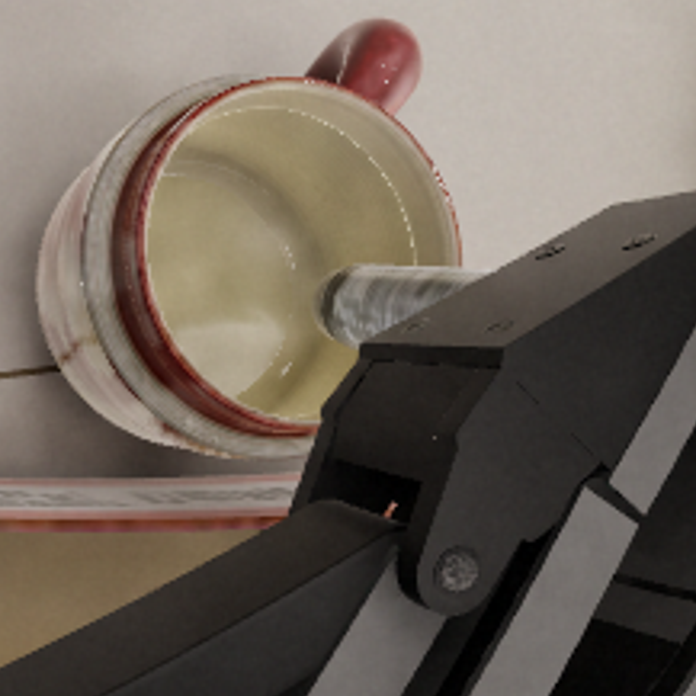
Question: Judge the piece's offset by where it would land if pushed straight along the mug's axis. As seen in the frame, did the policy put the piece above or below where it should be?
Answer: Below

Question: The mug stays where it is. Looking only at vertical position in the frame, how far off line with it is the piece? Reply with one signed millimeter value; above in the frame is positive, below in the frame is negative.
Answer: -13 mm

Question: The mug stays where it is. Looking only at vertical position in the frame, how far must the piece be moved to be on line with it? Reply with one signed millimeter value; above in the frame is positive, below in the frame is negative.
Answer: +13 mm

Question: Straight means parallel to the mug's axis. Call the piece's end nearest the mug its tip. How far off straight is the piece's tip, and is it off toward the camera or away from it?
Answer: 6°, away from the camera

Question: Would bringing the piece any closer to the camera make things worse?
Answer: No

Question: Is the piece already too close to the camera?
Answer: No

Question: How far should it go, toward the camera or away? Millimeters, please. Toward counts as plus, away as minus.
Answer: +2 mm

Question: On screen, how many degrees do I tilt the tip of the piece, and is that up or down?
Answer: 8°, down

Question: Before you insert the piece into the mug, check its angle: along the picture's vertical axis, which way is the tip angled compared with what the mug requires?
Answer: Up
